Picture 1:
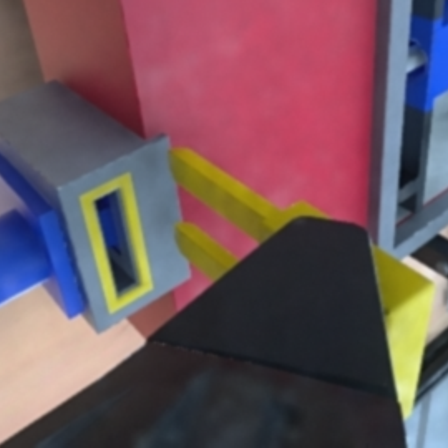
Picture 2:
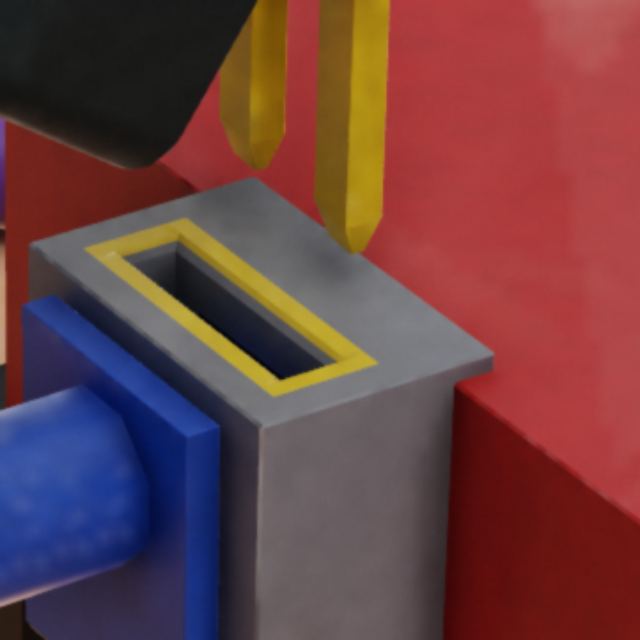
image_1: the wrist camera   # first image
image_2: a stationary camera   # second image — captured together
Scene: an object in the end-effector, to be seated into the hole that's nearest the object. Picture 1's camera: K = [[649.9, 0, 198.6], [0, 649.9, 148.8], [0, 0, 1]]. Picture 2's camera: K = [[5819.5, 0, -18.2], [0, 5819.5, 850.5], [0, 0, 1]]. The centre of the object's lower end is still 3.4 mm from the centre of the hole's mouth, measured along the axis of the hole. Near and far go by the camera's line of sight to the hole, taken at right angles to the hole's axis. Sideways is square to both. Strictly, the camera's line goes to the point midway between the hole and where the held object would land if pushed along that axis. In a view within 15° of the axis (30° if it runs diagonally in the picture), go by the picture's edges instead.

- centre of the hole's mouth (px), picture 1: (119, 246)
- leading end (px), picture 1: (173, 195)
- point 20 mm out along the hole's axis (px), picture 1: (171, 295)
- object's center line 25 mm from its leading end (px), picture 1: (248, 252)
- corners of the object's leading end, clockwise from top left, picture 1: (165, 148), (174, 144), (181, 237), (172, 241)
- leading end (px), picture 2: (298, 202)
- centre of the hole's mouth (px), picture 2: (228, 304)
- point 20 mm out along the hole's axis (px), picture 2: (232, 120)
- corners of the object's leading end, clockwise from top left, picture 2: (227, 152), (249, 147), (371, 253), (349, 259)
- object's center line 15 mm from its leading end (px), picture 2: (301, 65)
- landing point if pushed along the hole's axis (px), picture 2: (297, 233)
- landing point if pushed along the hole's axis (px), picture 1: (164, 188)
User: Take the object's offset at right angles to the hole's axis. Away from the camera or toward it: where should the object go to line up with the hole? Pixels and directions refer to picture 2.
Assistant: Toward it
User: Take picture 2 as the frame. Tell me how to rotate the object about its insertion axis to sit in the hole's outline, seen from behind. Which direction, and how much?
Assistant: Counterclockwise, 4 degrees
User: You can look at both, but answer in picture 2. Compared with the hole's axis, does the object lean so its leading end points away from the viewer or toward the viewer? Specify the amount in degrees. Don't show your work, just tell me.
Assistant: 0°
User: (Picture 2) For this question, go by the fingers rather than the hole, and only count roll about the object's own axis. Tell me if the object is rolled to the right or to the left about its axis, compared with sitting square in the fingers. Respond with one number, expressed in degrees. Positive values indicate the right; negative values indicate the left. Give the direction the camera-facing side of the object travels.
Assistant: -5
